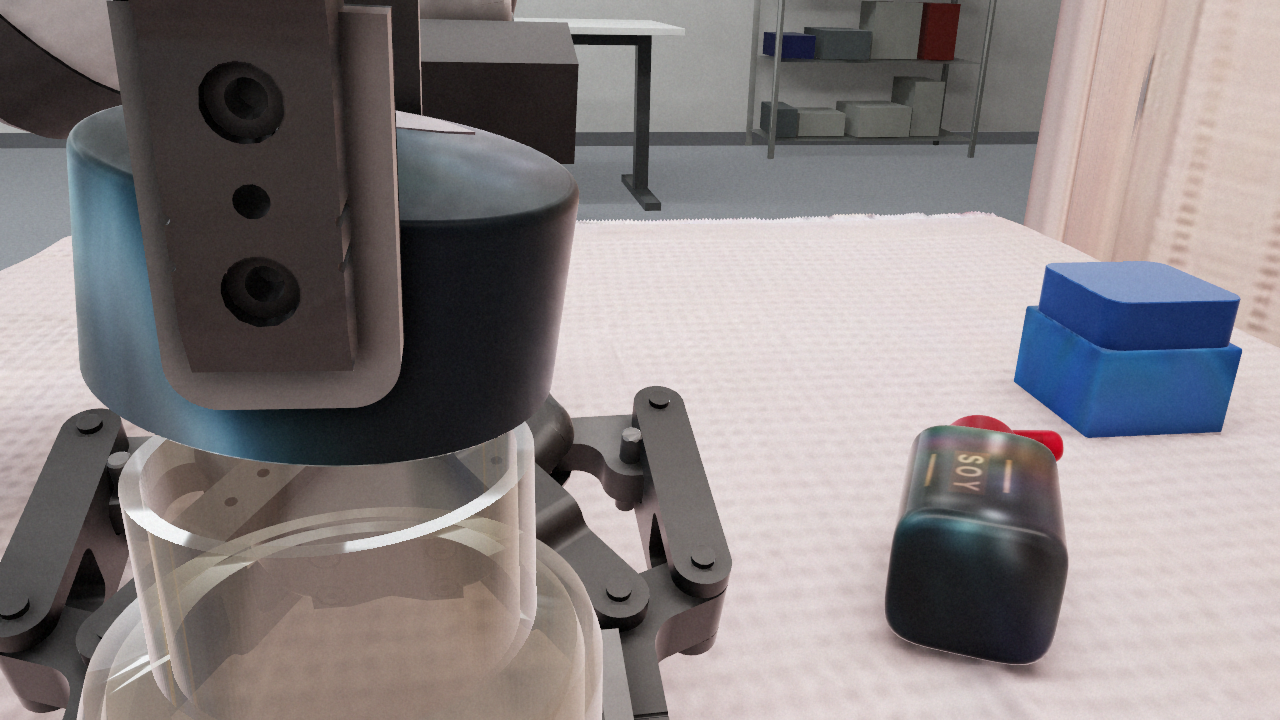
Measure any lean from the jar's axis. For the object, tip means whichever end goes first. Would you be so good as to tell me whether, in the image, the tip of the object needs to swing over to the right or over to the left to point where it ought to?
It needs to swing 7° over to the right.

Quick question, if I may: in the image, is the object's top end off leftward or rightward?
It is off 7° rightward.

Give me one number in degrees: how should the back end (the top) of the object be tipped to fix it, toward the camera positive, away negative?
-5°

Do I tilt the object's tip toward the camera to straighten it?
Yes.

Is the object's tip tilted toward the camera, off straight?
No.

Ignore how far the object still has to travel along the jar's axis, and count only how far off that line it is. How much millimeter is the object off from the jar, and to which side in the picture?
0.6 mm to the right

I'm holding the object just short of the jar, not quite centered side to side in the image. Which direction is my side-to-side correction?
Leftward.

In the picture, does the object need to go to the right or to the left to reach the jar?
It needs to go to the left.
